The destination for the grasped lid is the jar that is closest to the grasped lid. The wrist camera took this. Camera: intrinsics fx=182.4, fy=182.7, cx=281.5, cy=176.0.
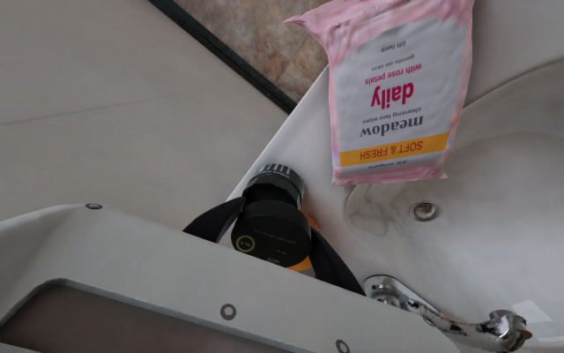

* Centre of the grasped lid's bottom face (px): [273, 228]
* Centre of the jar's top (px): [268, 208]

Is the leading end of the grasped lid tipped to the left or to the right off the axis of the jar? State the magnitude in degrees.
7 degrees left

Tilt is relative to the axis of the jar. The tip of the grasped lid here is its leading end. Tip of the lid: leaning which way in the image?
Left
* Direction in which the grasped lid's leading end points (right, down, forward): [0.10, -0.52, 0.85]
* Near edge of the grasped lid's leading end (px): [284, 201]
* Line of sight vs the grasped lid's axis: 48 degrees
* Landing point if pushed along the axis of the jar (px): [278, 214]
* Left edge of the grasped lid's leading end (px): [237, 218]
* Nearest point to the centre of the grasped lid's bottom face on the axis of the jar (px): [262, 222]

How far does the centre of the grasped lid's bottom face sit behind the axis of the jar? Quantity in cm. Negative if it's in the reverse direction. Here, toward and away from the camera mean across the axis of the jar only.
0.25
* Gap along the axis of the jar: 2.15 cm
